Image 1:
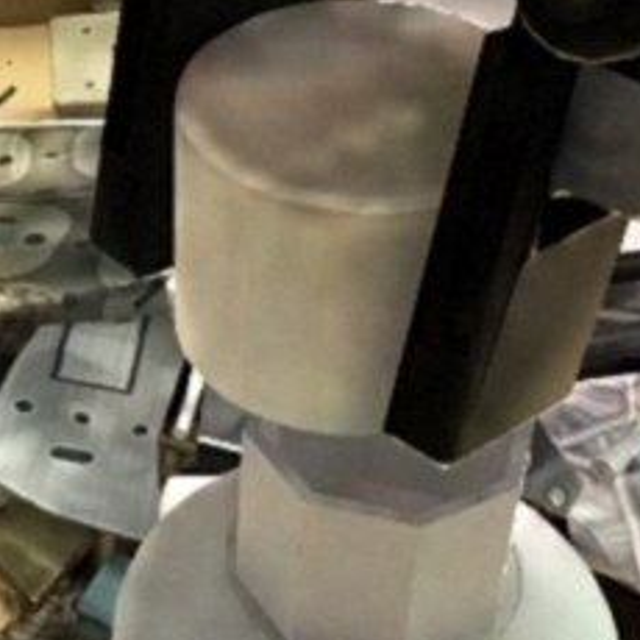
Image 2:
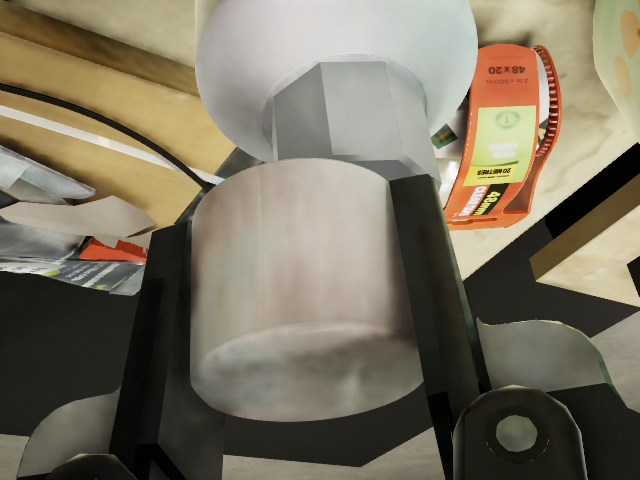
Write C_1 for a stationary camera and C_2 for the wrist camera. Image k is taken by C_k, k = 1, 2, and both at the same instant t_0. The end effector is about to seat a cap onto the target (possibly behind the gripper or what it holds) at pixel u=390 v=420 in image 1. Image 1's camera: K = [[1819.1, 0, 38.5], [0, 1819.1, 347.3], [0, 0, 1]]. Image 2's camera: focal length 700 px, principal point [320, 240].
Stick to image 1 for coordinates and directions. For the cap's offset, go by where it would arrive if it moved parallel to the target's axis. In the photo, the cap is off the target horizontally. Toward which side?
The left side
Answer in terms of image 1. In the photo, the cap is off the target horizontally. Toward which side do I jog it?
The right side
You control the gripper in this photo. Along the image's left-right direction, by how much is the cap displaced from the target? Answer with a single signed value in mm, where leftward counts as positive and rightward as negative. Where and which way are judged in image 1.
+5.1 mm
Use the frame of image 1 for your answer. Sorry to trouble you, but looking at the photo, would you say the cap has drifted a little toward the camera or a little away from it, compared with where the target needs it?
away
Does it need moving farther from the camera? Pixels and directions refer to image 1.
No.
